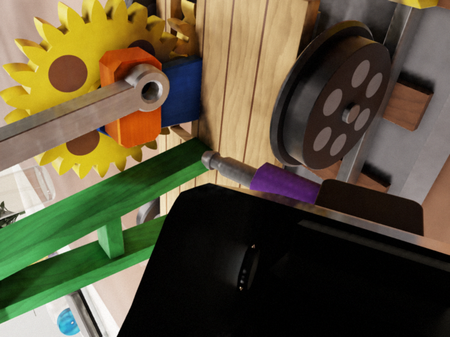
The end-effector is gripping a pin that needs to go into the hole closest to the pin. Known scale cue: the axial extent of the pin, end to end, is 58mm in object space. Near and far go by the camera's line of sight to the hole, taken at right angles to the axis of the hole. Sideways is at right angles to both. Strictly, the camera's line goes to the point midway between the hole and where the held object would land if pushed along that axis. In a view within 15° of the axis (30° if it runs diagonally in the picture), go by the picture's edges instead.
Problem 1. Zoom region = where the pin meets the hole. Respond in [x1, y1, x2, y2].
[100, 20, 330, 250]
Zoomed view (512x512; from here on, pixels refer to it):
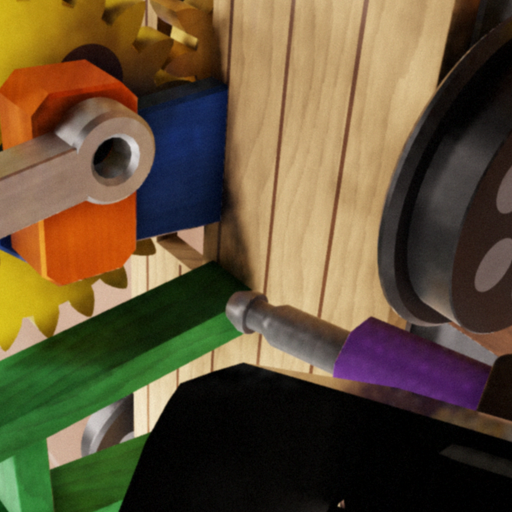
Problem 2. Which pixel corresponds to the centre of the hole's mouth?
(115, 160)
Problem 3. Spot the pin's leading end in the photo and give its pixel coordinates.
(234, 304)
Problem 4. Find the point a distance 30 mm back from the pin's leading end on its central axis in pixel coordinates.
(427, 391)
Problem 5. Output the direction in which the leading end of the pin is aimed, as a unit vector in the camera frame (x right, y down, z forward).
[-0.80, -0.36, 0.47]
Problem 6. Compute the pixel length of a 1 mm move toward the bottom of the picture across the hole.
6.7
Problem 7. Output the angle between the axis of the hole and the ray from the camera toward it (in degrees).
39°
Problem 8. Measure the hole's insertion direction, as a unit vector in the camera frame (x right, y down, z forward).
[-0.65, -0.50, 0.57]
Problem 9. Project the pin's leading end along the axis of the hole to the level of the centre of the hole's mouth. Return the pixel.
(123, 218)
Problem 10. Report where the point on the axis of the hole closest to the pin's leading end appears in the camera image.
(232, 243)
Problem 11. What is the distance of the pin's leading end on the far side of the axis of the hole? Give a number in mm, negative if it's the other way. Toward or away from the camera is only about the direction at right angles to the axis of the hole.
8.0
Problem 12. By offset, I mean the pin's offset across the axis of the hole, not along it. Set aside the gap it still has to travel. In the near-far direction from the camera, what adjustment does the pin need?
Move it nearer the camera.
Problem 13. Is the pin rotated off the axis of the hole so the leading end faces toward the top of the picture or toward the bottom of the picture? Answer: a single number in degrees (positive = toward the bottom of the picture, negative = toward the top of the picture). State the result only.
11
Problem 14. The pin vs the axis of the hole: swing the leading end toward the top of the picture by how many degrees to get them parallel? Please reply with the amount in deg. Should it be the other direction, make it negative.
11
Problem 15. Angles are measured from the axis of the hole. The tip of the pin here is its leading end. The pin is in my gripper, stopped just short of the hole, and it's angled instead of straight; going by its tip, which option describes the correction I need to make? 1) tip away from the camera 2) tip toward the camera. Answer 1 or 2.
1
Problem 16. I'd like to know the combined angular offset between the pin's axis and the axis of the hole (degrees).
13°
